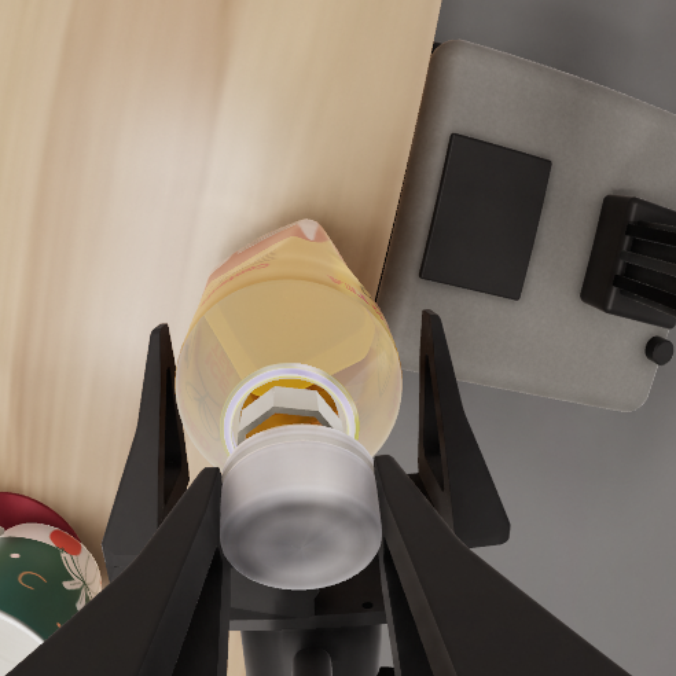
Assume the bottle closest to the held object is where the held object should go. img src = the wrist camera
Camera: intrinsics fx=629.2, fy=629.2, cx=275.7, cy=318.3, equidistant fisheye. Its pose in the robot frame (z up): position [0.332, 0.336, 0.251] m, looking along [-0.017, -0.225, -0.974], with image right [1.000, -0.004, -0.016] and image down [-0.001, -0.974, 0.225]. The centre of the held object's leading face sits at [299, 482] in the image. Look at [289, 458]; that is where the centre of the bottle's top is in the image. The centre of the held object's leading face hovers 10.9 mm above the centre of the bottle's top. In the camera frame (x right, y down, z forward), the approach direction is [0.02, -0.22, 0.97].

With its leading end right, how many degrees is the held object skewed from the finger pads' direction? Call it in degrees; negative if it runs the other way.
0.0
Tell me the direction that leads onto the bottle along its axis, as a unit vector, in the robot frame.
[0.00, 0.00, -1.00]
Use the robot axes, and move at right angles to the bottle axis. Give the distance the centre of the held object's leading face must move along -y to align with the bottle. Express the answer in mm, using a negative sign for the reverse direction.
-0.1
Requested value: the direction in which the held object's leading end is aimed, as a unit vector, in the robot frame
[-0.01, 0.30, -0.95]
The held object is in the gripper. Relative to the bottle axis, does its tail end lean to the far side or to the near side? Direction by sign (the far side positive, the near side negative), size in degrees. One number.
17.5
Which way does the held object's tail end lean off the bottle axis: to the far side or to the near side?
Far side
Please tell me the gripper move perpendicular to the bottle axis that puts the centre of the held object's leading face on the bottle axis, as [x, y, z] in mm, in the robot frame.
[-1.8, 0.1, 0.0]
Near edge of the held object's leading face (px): [298, 423]
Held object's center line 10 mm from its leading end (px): [300, 521]
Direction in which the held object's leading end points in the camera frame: [0.00, -0.51, 0.86]
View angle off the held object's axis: 45.5°
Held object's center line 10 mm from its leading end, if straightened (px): [300, 508]
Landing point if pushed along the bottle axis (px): [298, 458]
